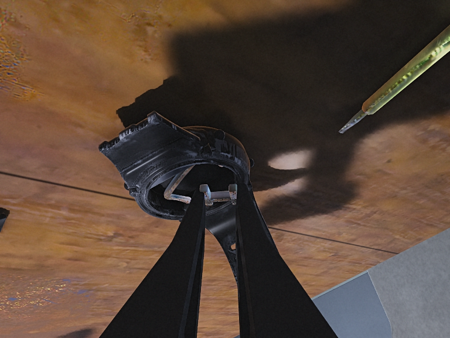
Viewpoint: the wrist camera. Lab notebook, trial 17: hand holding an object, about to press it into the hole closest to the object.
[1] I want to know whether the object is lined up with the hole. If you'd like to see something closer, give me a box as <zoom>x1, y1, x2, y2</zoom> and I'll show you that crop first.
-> <zoom>110, 70, 350, 310</zoom>
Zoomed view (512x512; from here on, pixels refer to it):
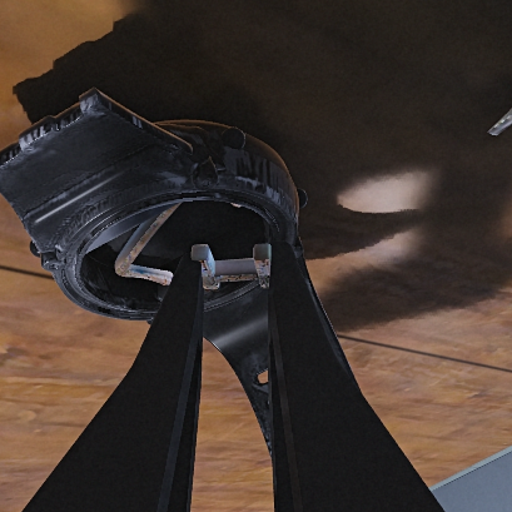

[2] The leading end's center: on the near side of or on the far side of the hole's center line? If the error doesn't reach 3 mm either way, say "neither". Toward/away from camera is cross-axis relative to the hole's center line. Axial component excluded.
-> neither

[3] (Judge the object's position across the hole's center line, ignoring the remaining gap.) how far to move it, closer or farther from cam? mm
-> farther, 0.9 mm

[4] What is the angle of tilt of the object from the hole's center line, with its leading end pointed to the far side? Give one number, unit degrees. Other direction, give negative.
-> -4.4

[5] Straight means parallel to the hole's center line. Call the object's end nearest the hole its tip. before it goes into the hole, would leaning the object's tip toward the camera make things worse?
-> yes

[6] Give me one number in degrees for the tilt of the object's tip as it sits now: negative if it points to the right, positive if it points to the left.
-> -13.5°

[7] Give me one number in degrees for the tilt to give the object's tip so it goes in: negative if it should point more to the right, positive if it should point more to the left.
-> +13.5°
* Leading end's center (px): (236, 258)
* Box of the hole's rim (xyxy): [81, 200, 273, 309]
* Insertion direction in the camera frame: [-0.22, -0.80, 0.55]
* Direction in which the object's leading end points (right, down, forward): [0.01, -0.87, 0.49]
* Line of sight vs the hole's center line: 58.4 deg
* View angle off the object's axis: 63.8 deg
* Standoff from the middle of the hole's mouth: 3.1 mm
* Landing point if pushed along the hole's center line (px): (232, 244)
